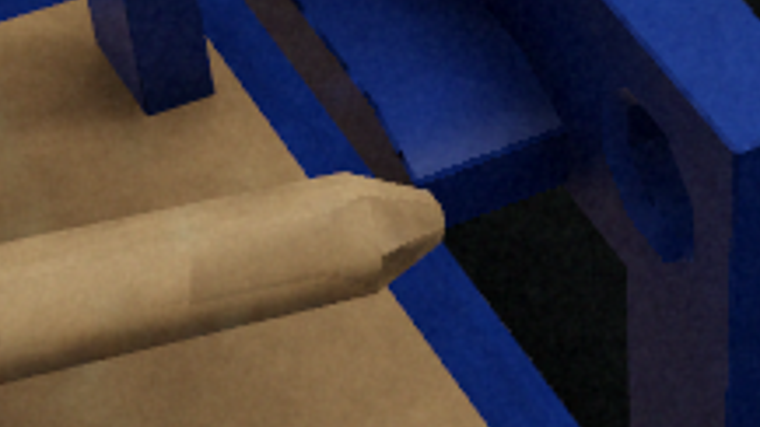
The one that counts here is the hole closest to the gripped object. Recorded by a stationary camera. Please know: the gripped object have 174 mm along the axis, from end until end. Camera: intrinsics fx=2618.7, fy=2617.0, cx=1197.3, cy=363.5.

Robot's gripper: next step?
Tilt the gripped object's tail end 8° down in the image and 10° farther from the camera, pivoting on its leading end. Move the gripped object 2.5 mm down in the image and 7.2 mm closer to the camera. Then slide it straight in.
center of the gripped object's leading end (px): (434, 216)
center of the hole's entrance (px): (648, 176)
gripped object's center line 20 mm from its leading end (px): (135, 283)
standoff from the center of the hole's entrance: 12.1 mm
